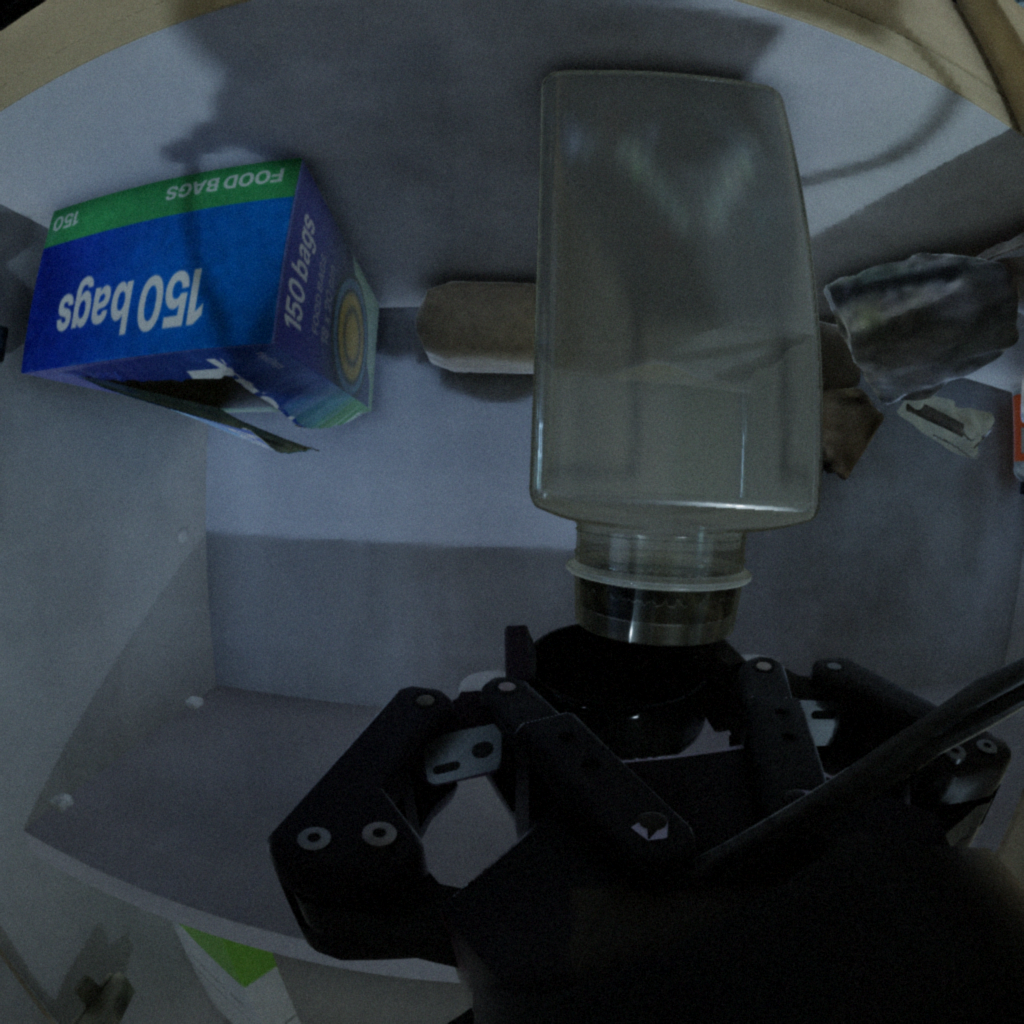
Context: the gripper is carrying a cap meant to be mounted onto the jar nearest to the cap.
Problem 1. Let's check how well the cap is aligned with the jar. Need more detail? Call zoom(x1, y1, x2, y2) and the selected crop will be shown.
zoom(420, 530, 870, 980)
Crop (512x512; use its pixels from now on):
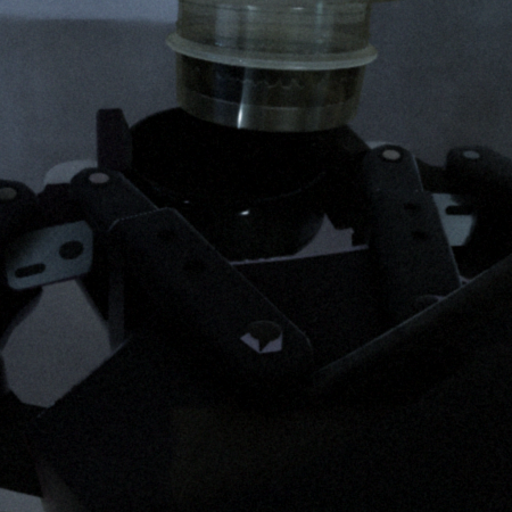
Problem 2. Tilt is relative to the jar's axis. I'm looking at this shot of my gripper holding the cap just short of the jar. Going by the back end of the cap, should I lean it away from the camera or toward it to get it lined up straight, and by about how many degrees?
Toward the camera, 9°
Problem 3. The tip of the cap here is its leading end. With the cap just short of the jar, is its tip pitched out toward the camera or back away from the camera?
Out toward the camera
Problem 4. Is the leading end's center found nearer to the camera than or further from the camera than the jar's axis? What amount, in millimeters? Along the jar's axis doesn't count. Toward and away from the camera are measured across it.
Nearer, 11.1 mm
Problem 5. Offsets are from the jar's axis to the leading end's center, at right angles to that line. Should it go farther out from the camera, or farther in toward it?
Farther out from the camera, 11.1 mm.
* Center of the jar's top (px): (266, 104)
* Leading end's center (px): (226, 145)
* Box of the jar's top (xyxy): [176, 83, 356, 132]
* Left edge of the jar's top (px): (176, 97)
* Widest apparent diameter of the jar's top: 181 px
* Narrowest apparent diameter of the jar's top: 47 px
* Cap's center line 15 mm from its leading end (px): (222, 195)
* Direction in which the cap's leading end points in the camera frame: [-0.01, -0.98, -0.20]
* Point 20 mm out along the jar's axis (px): (259, 174)
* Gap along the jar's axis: 8.6 mm
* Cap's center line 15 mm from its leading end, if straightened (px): (221, 199)
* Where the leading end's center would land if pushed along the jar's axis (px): (229, 113)
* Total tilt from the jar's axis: 9 degrees
